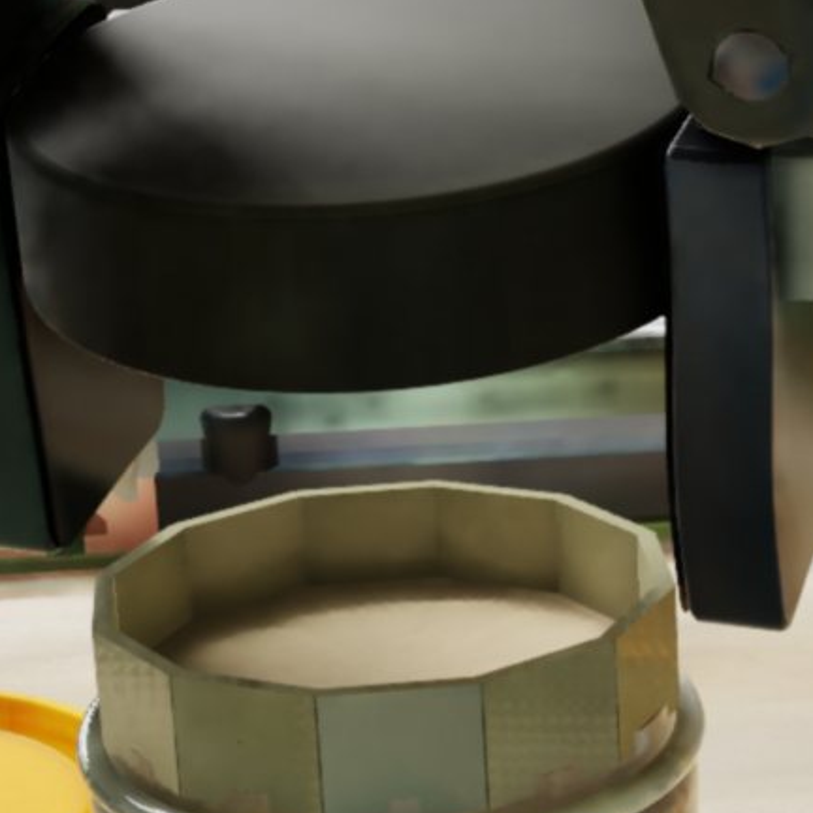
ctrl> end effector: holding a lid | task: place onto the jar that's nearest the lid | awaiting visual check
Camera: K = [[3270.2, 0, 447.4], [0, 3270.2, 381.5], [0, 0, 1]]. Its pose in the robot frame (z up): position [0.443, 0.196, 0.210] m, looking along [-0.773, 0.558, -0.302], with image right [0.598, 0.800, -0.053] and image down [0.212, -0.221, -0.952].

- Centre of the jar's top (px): (380, 579)
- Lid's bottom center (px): (378, 245)
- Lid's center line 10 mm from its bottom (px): (365, 114)
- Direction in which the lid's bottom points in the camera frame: [0.08, 0.90, 0.43]
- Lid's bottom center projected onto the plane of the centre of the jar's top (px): (400, 601)
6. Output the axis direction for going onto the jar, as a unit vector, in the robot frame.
[0.00, 0.00, -1.00]
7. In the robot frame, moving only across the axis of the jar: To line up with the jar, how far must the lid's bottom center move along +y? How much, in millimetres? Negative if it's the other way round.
+2
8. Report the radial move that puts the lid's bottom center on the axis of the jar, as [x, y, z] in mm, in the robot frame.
[-4.8, 1.7, 0.0]
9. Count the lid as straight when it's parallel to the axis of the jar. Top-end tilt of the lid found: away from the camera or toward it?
The top end is tilted 8° toward the camera.
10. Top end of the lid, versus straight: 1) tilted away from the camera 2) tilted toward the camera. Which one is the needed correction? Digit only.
1
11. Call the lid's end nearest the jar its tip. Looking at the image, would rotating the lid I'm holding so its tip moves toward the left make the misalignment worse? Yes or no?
No
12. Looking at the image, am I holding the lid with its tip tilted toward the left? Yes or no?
No
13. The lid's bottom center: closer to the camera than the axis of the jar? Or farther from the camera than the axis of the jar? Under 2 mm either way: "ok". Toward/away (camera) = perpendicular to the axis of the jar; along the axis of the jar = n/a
Closer
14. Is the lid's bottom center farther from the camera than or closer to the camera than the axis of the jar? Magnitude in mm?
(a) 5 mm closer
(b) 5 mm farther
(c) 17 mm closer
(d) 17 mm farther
a
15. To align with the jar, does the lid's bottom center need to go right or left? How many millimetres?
Left, 1 mm
